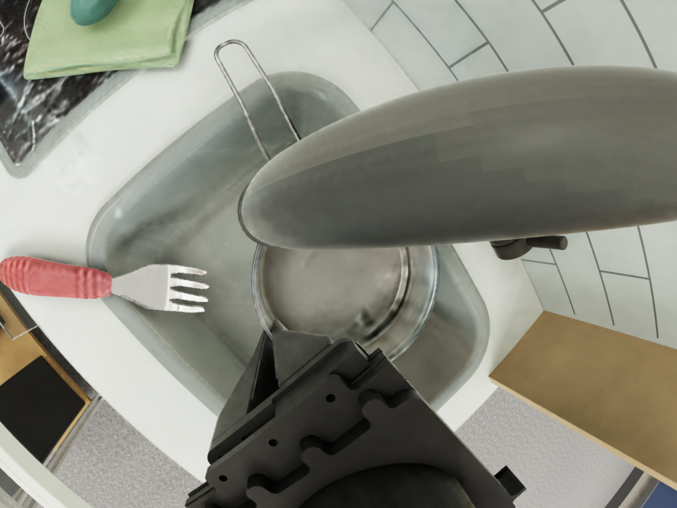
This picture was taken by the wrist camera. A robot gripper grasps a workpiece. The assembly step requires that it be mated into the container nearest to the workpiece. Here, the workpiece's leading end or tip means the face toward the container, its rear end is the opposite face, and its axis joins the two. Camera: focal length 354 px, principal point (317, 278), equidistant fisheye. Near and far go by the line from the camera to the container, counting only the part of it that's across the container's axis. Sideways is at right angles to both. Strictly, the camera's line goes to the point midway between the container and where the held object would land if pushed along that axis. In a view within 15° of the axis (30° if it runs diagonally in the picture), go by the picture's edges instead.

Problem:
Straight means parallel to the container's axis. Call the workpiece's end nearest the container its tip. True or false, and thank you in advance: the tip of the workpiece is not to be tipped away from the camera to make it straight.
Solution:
False
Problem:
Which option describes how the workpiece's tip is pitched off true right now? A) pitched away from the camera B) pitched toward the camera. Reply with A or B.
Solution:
B
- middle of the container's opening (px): (320, 304)
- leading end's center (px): (337, 272)
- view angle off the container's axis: 18 deg
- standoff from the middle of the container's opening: 4.9 mm
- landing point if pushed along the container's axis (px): (335, 271)
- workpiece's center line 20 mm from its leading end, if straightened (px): (349, 277)
